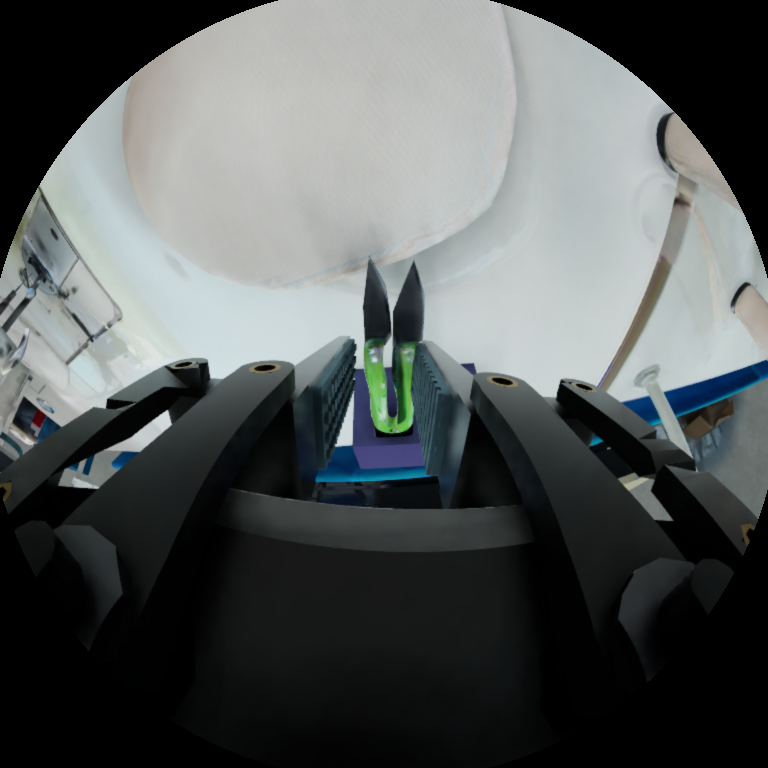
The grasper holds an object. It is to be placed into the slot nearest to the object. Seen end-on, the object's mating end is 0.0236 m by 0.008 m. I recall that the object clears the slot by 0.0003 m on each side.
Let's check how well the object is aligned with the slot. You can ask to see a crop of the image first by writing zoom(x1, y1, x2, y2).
zoom(290, 310, 450, 470)
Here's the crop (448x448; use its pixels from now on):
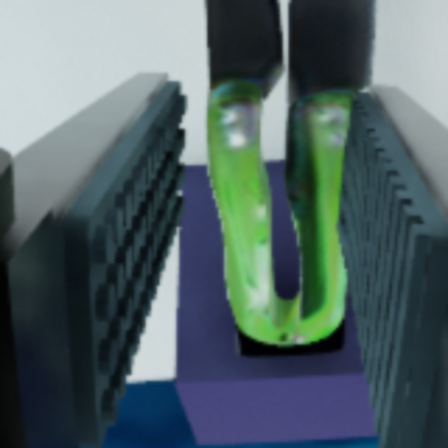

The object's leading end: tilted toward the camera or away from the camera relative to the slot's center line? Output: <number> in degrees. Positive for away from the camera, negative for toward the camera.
-3

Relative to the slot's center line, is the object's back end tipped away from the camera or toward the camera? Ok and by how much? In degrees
away, 3°
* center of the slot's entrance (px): (290, 338)
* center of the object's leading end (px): (290, 331)
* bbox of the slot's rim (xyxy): [235, 318, 345, 357]
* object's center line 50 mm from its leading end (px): (283, 176)
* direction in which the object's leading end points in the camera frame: [0.05, 0.63, 0.78]
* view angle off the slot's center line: 27°
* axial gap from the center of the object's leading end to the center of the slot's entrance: 3.4 mm
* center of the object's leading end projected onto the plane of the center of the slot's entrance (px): (290, 338)
